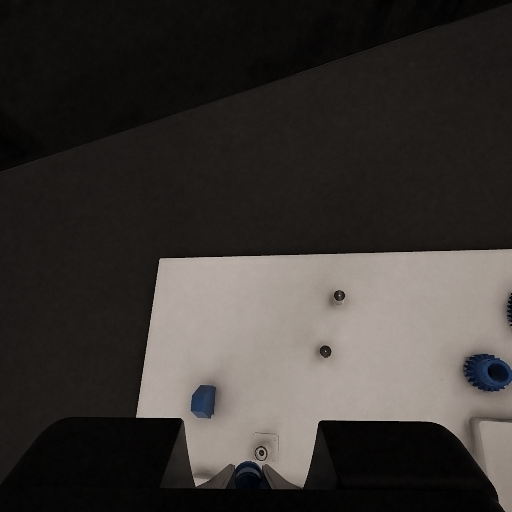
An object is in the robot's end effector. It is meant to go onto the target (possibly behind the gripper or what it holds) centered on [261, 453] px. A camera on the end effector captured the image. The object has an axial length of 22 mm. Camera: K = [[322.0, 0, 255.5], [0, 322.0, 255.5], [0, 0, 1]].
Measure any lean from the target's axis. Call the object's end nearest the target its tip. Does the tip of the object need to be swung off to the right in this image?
Yes.

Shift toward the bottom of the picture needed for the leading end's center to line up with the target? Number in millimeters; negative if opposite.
3.5

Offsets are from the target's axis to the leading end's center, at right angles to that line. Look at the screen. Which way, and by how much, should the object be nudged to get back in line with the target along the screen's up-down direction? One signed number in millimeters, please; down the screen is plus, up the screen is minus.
+3.5 mm

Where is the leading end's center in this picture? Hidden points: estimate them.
(248, 478)

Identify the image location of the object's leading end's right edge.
(264, 478)

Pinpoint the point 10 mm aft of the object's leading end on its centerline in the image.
(248, 486)

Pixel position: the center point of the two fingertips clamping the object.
(246, 473)

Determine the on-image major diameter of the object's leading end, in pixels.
37 px

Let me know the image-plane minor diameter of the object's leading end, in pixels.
31 px

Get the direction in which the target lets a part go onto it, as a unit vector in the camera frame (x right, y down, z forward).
[0.20, 0.33, 0.92]

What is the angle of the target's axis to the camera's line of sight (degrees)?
16°

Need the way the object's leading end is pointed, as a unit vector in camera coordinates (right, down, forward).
[-0.01, 0.34, 0.94]

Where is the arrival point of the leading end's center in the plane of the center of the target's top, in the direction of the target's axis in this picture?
(270, 447)

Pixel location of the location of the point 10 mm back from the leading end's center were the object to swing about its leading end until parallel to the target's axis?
(243, 486)
